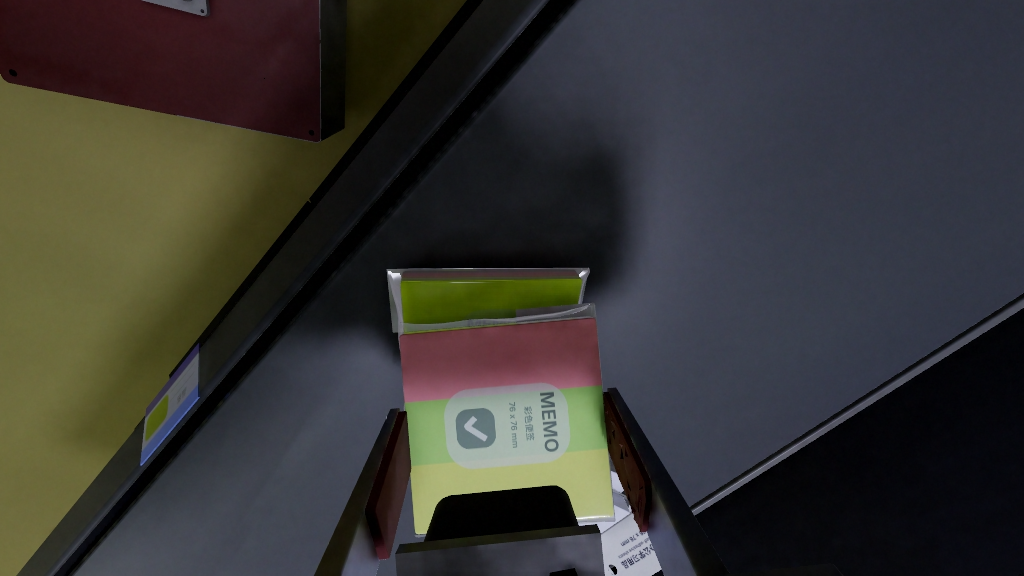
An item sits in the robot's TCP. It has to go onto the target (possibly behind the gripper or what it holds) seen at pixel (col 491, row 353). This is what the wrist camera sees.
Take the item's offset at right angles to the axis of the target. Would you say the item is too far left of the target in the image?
No
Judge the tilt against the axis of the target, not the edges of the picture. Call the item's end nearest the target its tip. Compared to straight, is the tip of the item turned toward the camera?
No
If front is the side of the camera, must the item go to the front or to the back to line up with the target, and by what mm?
To the front, 11.0 mm.
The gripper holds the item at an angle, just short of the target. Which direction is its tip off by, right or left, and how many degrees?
Right, 5 degrees
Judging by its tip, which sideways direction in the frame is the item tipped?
Right
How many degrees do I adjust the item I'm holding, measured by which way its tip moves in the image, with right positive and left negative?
-5°
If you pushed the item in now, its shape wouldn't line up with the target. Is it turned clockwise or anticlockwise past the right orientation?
It's turned anticlockwise past it.
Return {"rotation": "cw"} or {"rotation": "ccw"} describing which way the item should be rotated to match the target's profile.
{"rotation": "cw"}
